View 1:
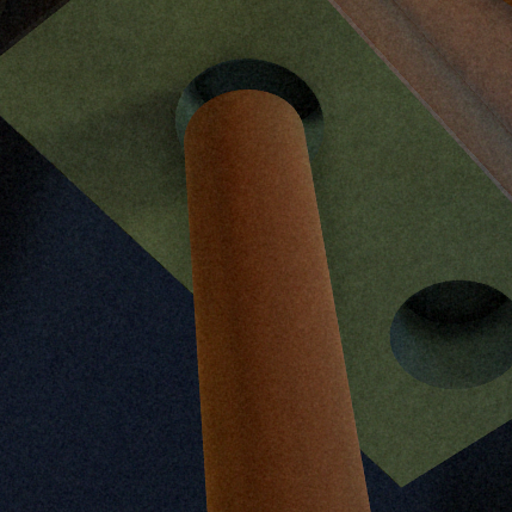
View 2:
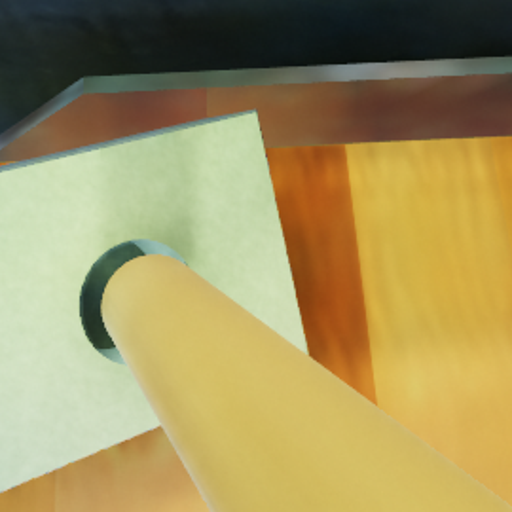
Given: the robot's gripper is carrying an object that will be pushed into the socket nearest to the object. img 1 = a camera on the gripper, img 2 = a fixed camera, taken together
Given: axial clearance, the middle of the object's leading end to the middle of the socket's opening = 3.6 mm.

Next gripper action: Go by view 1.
Swing the object's rear end 11.8° left and 5.6° closer to the camera, pivoting on its leading end. Then push it straight in.
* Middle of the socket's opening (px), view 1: (249, 124)
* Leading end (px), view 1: (244, 136)
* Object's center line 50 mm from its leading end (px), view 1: (285, 443)
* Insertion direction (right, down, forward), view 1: [-0.04, -0.46, 0.89]
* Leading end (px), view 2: (152, 304)
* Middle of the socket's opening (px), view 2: (140, 302)
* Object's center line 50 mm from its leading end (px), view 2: (260, 430)
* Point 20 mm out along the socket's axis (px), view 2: (198, 320)
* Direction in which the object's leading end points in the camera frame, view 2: [-0.30, -0.14, 0.94]
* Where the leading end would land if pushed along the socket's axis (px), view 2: (143, 301)
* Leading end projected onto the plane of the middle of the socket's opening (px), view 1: (247, 122)

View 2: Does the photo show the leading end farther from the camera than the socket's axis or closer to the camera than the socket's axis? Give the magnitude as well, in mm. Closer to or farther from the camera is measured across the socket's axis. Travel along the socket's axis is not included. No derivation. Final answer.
0 mm

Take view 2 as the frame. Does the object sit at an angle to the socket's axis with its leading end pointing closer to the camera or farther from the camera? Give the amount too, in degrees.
Farther, 9.2°

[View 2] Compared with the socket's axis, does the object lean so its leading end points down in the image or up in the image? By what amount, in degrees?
Up, 9.3°

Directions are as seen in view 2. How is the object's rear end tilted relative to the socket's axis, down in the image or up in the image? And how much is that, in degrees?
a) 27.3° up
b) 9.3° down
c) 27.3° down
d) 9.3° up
b
